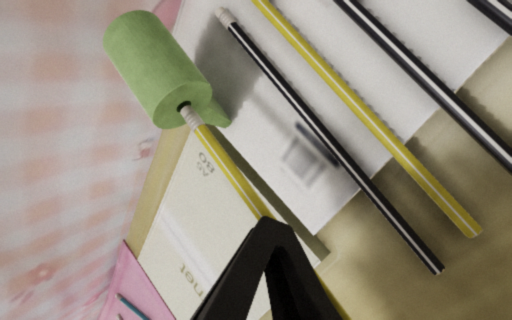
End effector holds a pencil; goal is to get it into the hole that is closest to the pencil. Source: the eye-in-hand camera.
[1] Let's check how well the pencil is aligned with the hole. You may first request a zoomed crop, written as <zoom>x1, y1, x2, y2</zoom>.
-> <zoom>160, 80, 260, 180</zoom>
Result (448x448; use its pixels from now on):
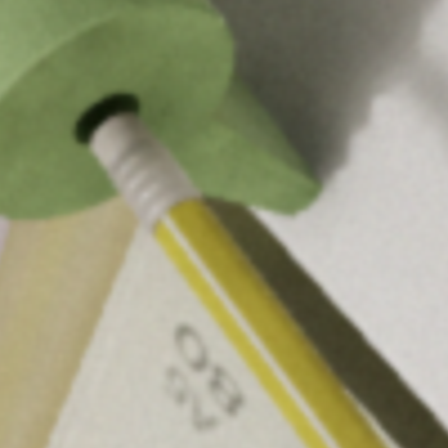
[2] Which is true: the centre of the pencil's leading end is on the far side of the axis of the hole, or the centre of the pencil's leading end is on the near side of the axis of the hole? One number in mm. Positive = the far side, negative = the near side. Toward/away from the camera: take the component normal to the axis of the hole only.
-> 3
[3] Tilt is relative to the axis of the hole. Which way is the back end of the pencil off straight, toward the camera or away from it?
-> Toward the camera, by 6°.
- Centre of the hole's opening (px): (107, 119)
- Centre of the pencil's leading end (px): (114, 131)
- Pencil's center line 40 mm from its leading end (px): (300, 382)
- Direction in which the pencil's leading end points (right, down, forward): [-0.58, -0.73, 0.36]
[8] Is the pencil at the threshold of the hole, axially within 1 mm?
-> Yes
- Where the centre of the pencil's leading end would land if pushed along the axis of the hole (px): (112, 129)
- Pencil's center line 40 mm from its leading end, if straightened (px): (305, 396)
